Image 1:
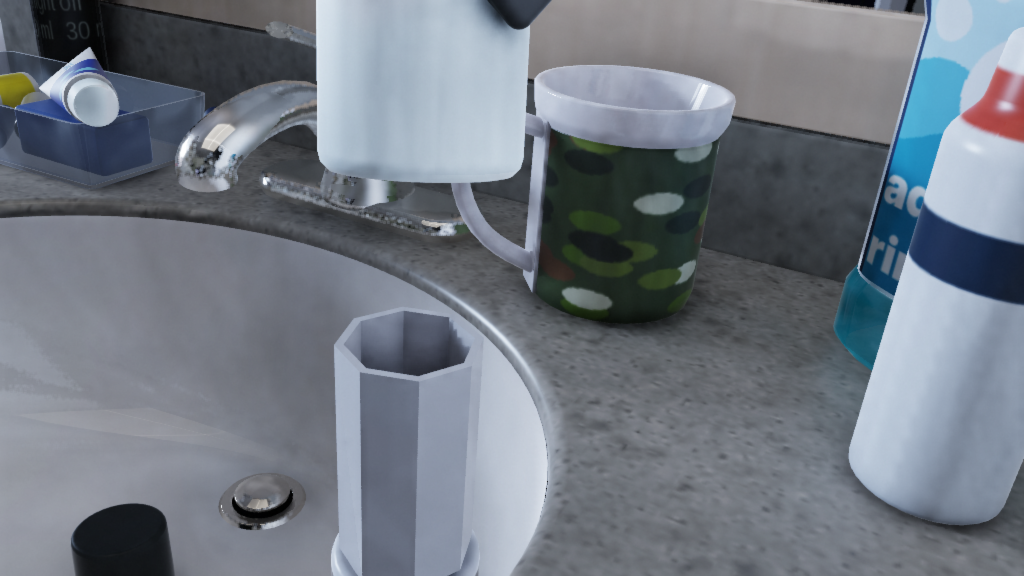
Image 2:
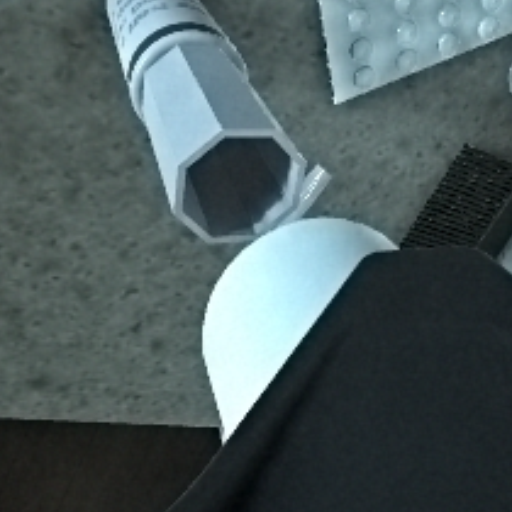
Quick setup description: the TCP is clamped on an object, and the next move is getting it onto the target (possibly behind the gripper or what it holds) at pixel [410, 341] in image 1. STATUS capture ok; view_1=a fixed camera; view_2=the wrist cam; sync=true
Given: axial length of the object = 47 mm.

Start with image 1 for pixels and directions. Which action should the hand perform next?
Tilt the object's back end 12.7° toward the viewer, pivoting on its leading end. Move the object 1 mm to the left and 2 mm away from the viewer. Then guide it straight on.
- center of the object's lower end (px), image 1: (421, 172)
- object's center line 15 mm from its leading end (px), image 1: (423, 68)
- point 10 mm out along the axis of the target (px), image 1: (411, 287)
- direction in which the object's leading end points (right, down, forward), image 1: [-0.05, 0.97, 0.23]
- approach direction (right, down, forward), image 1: [-0.07, 0.90, 0.44]
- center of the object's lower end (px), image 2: (308, 313)
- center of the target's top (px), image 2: (241, 188)
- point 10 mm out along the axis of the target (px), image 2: (257, 219)
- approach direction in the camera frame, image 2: [-0.34, -0.45, 0.83]
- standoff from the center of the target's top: 30 mm
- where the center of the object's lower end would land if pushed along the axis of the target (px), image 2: (249, 197)
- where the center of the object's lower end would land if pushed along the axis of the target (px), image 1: (417, 348)
